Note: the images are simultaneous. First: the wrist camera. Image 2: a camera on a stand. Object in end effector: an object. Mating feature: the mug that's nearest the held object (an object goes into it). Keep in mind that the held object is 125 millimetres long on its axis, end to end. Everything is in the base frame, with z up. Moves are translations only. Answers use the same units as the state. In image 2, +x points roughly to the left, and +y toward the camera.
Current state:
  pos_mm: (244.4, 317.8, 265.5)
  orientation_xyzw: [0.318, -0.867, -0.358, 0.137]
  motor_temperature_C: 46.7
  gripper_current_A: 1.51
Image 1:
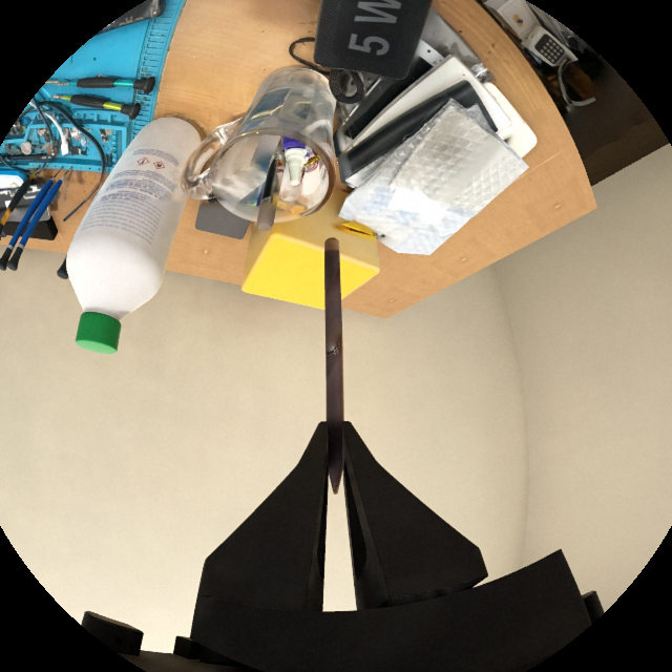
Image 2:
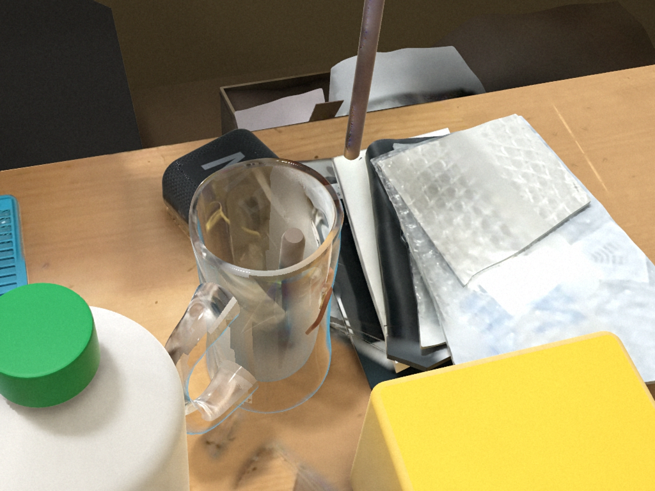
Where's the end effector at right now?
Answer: (244.4, 317.8, 265.5)
